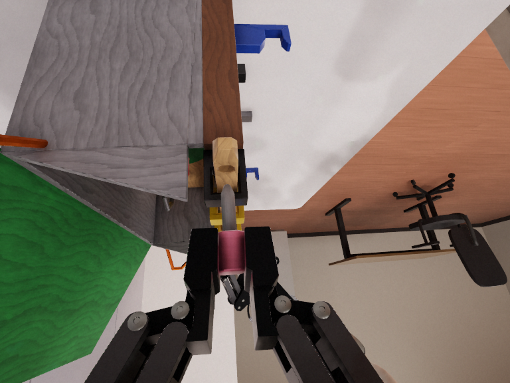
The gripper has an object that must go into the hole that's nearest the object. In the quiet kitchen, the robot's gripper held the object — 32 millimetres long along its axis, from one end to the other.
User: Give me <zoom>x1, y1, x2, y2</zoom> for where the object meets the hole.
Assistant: <zoom>170, 150, 290, 270</zoom>
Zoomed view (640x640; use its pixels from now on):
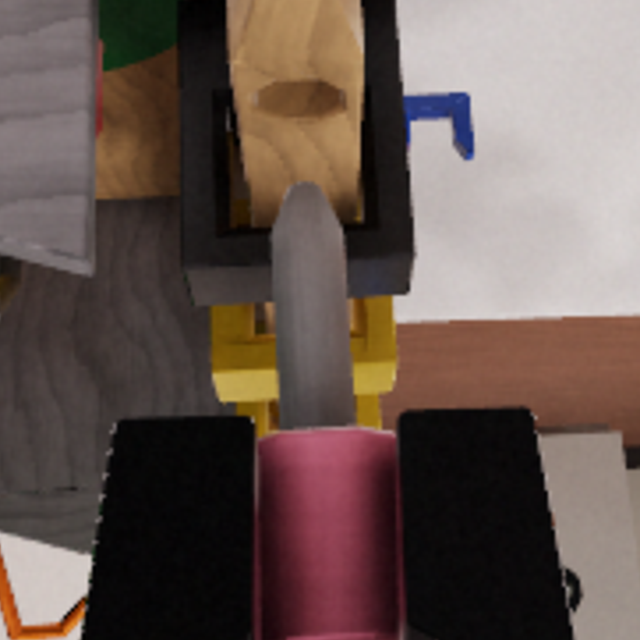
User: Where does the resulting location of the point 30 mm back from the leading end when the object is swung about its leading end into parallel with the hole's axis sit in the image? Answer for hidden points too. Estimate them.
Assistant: [325, 625]
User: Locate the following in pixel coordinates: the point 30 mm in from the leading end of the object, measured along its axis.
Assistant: [329, 623]
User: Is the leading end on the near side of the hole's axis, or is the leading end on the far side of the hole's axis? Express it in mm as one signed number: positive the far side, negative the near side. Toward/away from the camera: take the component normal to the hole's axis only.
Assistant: 2
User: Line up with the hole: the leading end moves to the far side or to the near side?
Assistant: Near side
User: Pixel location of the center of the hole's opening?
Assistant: [298, 102]
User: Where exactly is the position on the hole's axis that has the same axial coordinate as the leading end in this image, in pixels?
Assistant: [302, 171]
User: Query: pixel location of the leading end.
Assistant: [303, 185]
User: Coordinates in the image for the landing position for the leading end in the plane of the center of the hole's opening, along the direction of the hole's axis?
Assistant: [300, 117]
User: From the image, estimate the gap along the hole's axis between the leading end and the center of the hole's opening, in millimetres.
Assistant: 5 mm
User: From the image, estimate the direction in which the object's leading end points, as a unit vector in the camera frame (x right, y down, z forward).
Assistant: [-0.09, -0.92, 0.38]
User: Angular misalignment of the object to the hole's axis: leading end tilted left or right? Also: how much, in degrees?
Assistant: 0°
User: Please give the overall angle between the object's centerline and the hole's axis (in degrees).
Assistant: 1°
